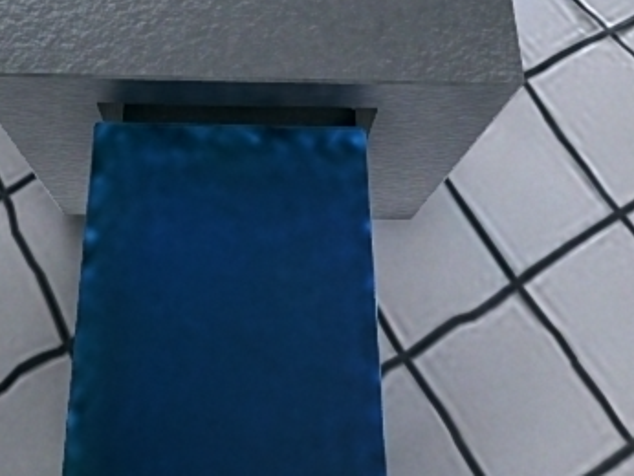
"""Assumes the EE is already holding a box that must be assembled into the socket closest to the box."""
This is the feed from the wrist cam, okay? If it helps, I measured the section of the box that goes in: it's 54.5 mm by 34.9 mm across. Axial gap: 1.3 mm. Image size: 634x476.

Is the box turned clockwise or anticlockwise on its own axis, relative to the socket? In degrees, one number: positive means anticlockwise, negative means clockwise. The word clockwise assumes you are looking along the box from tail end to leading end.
-1
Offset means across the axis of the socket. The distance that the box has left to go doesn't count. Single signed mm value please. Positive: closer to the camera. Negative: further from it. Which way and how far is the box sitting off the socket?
-4.1
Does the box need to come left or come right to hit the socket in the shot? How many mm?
Right, 1.6 mm
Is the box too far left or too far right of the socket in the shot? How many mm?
Left, 1.6 mm
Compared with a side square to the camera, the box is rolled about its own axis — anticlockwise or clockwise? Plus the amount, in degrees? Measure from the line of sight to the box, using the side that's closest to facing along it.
1° clockwise
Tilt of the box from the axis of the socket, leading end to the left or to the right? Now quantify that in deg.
1° left
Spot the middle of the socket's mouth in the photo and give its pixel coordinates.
[239, 136]
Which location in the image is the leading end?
[231, 148]
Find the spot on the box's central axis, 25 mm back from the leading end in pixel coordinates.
[230, 267]
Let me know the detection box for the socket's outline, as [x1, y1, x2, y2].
[95, 102, 385, 165]
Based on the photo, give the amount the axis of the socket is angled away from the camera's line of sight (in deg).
70
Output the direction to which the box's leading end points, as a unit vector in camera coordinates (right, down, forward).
[0.00, -0.90, 0.44]
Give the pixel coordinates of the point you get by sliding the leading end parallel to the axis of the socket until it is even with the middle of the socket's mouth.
[232, 142]
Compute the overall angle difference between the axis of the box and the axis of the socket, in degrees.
1
